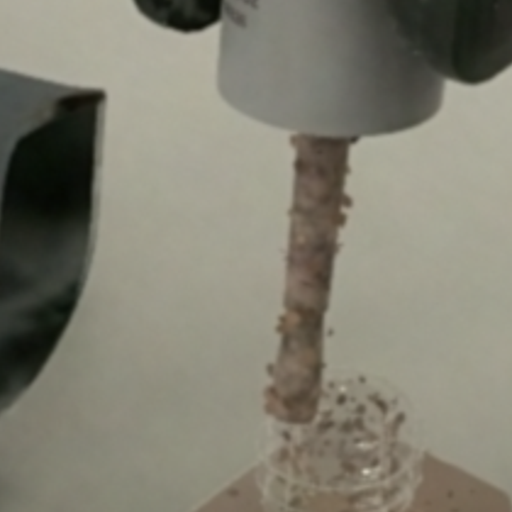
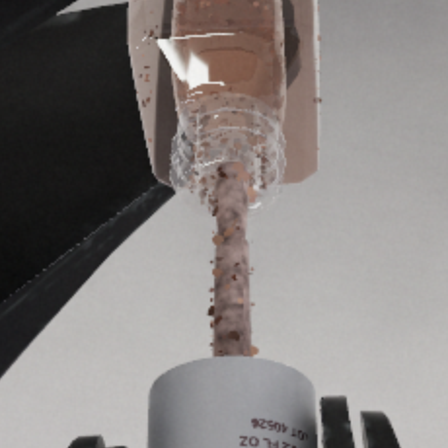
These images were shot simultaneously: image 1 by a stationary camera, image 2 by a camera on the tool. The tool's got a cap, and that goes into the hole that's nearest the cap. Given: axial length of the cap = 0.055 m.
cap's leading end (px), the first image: (289, 420)
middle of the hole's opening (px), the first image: (343, 404)
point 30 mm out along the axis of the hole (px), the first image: (369, 19)
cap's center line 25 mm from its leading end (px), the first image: (324, 93)
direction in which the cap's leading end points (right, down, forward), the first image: [-0.02, 0.86, 0.51]
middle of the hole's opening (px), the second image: (227, 191)
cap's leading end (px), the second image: (232, 164)
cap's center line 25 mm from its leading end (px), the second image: (233, 392)
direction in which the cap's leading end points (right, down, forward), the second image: [-0.02, -0.84, 0.54]
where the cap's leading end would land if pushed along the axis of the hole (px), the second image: (232, 157)
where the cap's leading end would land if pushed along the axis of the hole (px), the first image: (288, 432)

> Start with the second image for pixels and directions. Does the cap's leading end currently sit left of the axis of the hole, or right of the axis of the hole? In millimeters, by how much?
right, 1 mm

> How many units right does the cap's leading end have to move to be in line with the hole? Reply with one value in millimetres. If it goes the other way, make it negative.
-1

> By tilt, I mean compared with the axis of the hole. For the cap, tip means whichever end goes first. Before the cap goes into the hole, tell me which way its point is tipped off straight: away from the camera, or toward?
Toward

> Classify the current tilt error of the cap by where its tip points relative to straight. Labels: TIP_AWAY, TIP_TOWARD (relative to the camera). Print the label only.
TIP_TOWARD

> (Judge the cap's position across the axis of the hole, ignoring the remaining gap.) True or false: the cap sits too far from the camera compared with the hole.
False

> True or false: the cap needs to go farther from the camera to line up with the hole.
True

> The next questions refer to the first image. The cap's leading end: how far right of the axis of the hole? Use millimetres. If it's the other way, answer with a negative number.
-4

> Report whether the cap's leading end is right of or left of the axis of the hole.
left

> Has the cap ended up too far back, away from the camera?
No

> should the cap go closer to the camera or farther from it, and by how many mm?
farther from the camera, 4 mm
